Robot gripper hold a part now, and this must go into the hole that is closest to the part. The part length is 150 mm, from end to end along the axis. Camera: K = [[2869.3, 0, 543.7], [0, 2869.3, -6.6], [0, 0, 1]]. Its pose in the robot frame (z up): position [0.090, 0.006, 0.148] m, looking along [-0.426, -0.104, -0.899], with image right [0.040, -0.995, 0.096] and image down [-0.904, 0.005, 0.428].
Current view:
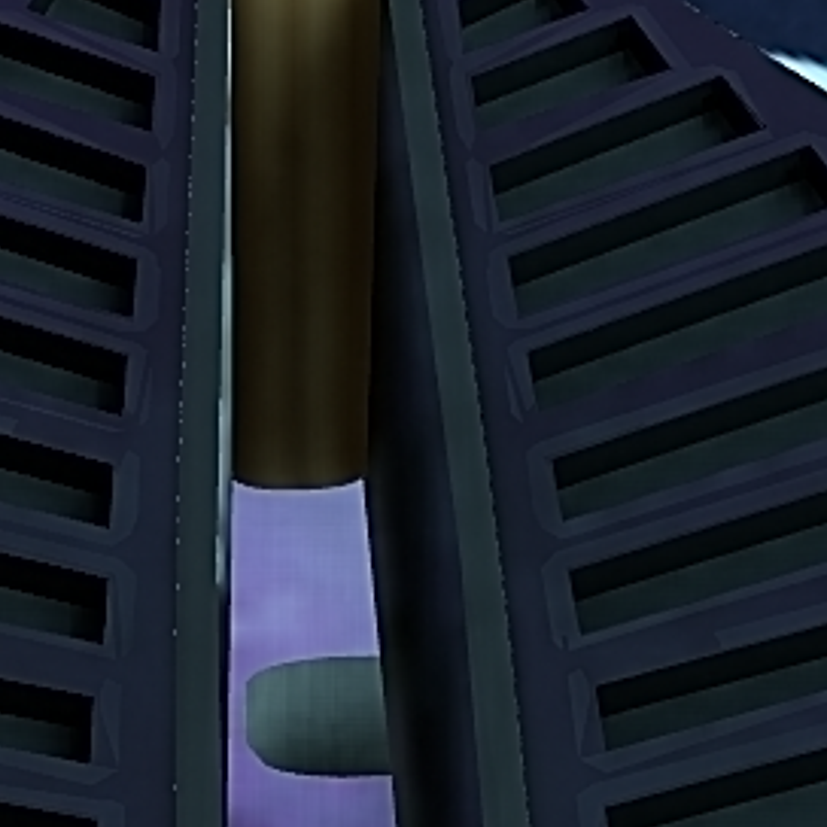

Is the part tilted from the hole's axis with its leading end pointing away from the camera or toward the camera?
away
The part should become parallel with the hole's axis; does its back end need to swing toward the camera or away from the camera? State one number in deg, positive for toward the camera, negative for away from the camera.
-6
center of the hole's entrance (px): [364, 714]
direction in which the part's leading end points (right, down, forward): [-0.05, 0.86, 0.51]
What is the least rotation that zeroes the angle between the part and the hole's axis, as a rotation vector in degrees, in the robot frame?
[0, 6, 0]
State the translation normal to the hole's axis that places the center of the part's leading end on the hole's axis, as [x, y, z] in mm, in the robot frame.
[0.0, -2.9, 0.5]
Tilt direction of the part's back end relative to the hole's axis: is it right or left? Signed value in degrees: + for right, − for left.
0
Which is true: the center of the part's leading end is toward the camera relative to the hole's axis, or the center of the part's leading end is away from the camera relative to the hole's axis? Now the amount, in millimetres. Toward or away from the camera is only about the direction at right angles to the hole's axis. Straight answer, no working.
away, 0.4 mm
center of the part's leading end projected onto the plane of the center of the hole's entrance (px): [296, 708]
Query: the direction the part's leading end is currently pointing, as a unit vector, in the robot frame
[-1.00, 0.00, -0.10]
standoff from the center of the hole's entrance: 12.6 mm
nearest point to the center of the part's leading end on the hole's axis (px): [368, 471]
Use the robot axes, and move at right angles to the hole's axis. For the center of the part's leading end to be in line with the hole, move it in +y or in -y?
-y
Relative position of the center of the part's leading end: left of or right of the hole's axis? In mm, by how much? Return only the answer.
left, 2.9 mm
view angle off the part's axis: 50°
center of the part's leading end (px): [297, 465]
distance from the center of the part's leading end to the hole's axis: 2.9 mm
